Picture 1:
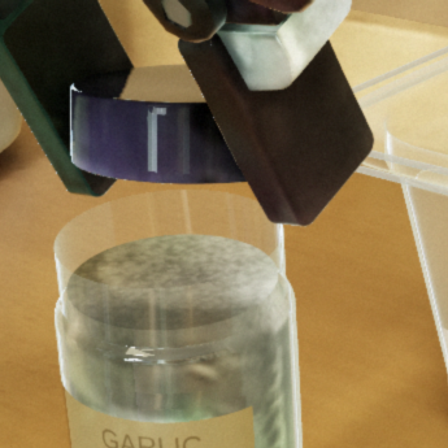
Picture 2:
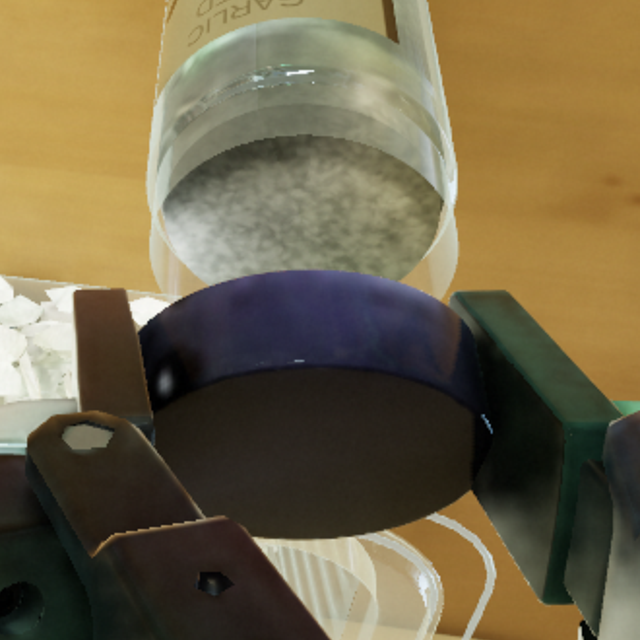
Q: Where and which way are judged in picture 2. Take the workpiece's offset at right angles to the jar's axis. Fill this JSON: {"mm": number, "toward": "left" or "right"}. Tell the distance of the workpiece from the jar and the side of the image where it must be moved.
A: {"mm": 1, "toward": "right"}
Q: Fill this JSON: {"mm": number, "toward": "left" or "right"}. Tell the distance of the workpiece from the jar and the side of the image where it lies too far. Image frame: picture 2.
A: {"mm": 1, "toward": "left"}
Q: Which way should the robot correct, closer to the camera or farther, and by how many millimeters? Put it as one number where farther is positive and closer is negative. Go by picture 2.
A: -10 mm
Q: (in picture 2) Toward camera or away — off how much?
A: 10 mm away from the camera.
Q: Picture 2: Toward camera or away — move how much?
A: 10 mm toward the camera.
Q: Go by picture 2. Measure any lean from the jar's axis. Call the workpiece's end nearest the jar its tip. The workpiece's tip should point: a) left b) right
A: b
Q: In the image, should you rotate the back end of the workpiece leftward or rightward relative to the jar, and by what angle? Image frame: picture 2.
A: Leftward, 3°
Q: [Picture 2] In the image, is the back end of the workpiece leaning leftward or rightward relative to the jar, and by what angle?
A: Rightward, 3°
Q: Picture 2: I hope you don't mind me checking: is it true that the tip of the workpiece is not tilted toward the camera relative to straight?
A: No
